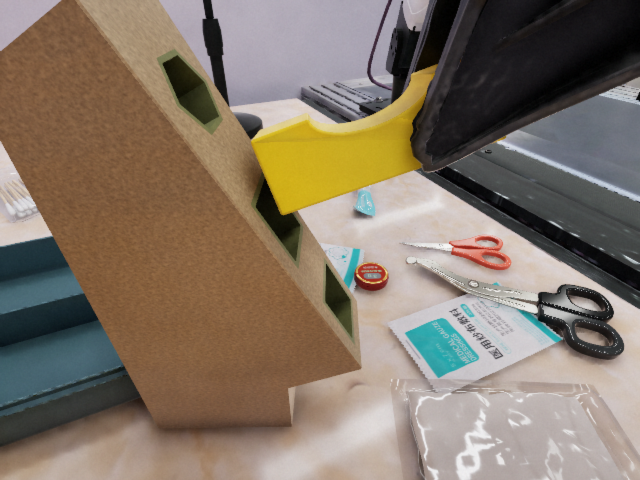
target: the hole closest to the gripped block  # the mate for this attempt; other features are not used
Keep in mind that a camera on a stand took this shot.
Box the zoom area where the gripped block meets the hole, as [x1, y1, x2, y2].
[130, 0, 460, 330]
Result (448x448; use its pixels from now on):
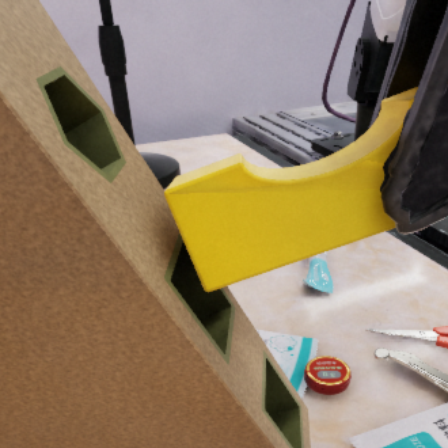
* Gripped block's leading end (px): (188, 233)
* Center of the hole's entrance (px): (204, 294)
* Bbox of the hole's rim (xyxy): [170, 236, 231, 355]
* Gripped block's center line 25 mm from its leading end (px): (280, 200)
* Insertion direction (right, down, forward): [-0.89, 0.35, 0.30]
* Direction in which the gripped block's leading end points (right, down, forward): [-0.94, 0.32, 0.10]
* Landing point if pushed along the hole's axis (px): (169, 242)
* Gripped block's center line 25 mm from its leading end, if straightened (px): (275, 191)
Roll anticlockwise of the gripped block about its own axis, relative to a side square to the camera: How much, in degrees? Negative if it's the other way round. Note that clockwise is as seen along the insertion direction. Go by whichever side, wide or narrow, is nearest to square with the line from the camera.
11
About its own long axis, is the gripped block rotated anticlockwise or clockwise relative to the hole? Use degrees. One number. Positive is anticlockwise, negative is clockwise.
-10
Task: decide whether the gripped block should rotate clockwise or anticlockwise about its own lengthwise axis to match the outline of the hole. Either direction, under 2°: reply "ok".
Anticlockwise
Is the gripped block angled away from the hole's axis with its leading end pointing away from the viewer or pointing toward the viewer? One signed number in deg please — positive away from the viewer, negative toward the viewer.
-11
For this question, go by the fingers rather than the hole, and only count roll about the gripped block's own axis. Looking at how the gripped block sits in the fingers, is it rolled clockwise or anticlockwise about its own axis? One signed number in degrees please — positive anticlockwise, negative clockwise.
0
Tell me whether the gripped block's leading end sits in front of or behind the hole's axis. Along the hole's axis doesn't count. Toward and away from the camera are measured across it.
In front
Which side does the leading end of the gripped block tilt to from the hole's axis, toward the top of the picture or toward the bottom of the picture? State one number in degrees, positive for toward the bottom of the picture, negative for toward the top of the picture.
-5
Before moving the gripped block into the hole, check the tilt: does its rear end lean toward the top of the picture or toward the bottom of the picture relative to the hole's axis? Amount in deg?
5° down
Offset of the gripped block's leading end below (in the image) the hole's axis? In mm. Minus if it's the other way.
-16.5
